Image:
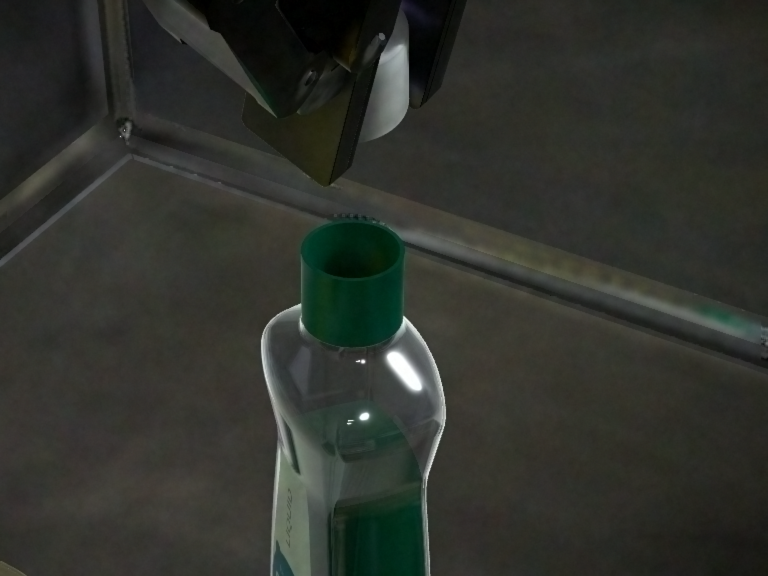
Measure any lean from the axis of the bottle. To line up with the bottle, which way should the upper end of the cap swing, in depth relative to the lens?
Away from the lens

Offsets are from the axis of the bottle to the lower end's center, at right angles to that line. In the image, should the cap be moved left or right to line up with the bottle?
Right

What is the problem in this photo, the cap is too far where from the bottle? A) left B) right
A

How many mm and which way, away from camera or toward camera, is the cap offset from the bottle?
2.8 mm away from the camera.

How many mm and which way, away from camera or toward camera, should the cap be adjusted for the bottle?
2.8 mm toward the camera.

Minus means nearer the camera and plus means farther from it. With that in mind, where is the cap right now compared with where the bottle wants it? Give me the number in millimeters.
+2.8 mm
